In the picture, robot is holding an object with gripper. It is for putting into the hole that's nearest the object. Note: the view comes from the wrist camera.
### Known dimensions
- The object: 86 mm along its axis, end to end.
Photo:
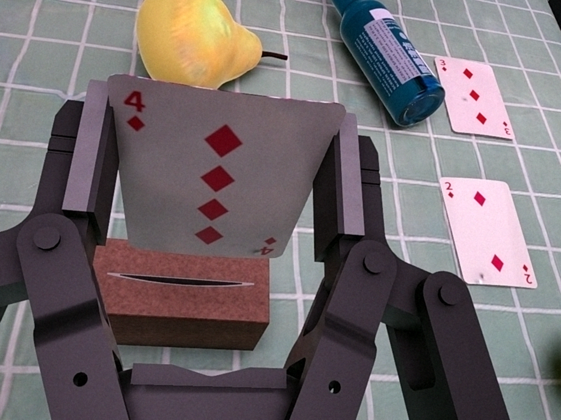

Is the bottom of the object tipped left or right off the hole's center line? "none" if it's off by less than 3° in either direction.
none
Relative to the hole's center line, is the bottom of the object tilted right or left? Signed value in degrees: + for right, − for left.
1
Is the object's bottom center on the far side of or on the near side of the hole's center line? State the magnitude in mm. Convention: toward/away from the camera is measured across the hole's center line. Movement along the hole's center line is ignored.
near side, 12.1 mm
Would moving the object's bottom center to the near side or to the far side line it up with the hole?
far side
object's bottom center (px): (206, 254)
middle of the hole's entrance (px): (182, 281)
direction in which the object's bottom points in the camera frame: [-0.19, 0.51, 0.84]
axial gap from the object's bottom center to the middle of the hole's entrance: 58.0 mm
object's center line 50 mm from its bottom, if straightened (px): (221, 179)
